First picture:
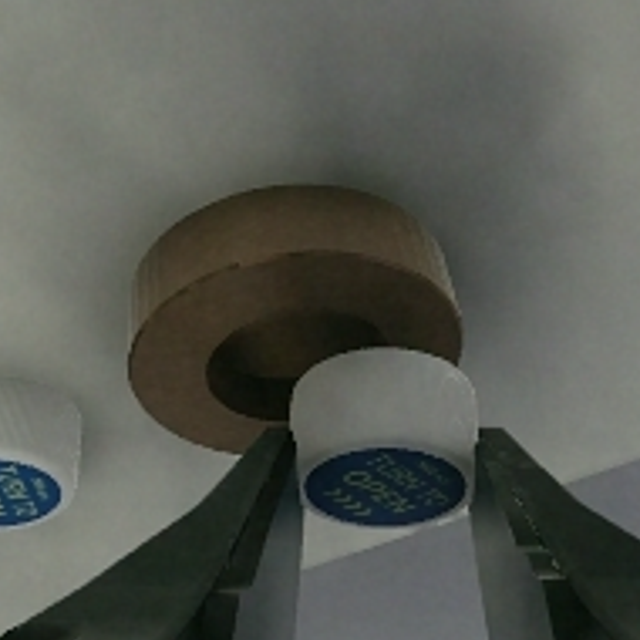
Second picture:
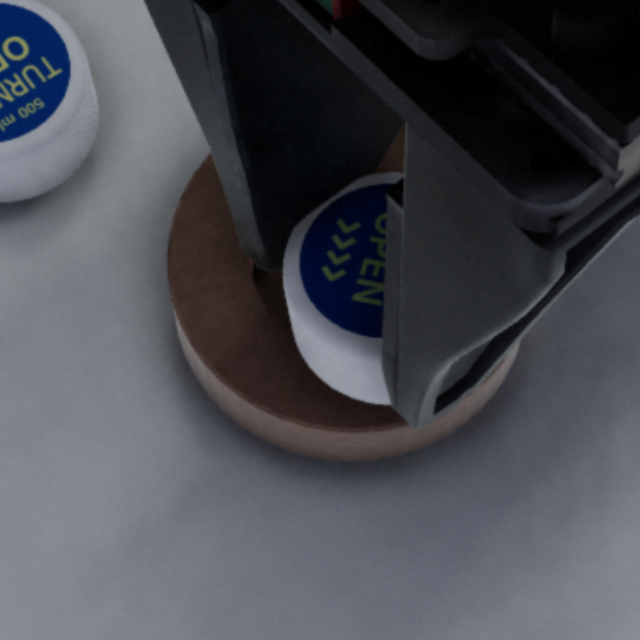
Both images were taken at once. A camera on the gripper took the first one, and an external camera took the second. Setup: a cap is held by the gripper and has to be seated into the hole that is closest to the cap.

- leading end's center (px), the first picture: (383, 402)
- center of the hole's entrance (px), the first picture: (299, 369)
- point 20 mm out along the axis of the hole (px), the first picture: (313, 476)
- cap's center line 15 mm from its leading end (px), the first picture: (385, 484)
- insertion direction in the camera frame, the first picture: [-0.13, -0.73, 0.67]
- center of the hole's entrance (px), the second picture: (353, 255)
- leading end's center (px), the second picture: (394, 312)
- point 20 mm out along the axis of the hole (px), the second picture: (356, 200)
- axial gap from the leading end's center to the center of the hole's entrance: 6.7 mm
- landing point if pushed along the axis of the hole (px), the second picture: (393, 328)
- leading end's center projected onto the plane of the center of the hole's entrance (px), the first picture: (376, 369)
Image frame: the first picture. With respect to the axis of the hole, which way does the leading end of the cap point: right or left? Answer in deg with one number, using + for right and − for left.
9
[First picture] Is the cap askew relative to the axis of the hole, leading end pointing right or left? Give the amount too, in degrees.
right, 9°
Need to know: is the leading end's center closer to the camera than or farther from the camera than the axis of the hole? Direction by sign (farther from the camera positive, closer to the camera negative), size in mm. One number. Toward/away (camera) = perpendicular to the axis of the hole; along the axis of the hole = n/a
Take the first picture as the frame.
3.6
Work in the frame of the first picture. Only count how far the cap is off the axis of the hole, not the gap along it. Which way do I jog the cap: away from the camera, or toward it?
toward
